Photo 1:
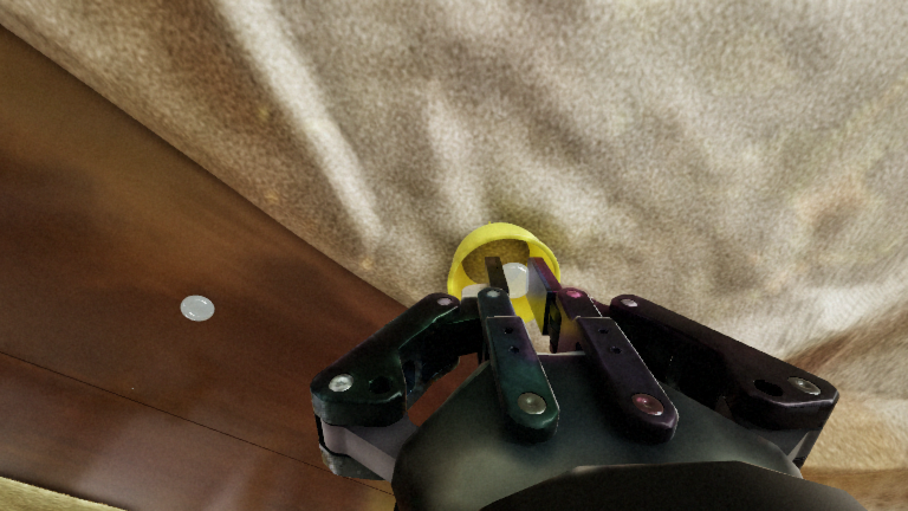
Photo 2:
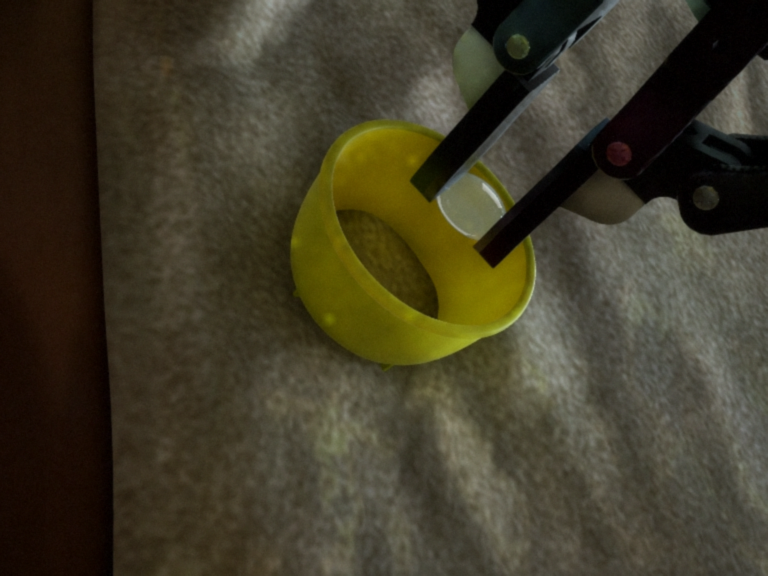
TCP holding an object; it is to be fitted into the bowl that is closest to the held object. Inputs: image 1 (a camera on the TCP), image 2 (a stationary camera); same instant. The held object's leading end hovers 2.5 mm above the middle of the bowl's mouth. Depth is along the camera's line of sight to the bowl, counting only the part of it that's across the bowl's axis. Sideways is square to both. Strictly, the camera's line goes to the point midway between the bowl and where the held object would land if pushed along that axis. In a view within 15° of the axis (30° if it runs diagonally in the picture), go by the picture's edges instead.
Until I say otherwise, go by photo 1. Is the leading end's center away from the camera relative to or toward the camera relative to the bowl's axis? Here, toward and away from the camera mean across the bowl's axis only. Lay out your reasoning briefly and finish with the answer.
Photo 1: leading end at (511, 277), bowl at (504, 285)
Photo 2: leading end at (463, 214), bowl at (435, 221)
Let g be the gap along the axis, d the offset away from photo 1's camera, and s the offset to the right in photo 1
s ≈ 5.0 mm
In photo 1 it looks -2.7 mm out along the axis: 0.58 g + 0.82 d - 0.02 s = -2.7
In photo 2 it looks 5.9 mm out along the axis: 0.76 g - 0.62 d + 0.18 s = 5.9
Solving: g = 2.5 mm, d = -5.0 mm
Answer: Toward
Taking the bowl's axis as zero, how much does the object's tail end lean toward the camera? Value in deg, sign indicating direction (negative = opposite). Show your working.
If it were straight, the object would be seen about 35° from end-on
It's seen about 26° from end-on
Its tail end leans 35 - 26 = 9° toward the camera, so its leading end points away from the camera
Answer: 9
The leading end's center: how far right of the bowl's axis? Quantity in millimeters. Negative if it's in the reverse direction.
5.0
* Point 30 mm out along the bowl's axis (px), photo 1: (515, 323)
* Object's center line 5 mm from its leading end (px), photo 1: (513, 282)
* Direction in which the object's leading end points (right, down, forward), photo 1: [-0.01, -0.36, 0.93]
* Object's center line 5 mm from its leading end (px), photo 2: (476, 201)
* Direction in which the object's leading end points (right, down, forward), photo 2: [-0.56, 0.57, 0.60]
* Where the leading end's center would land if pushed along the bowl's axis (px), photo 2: (457, 219)
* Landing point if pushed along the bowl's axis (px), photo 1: (510, 275)
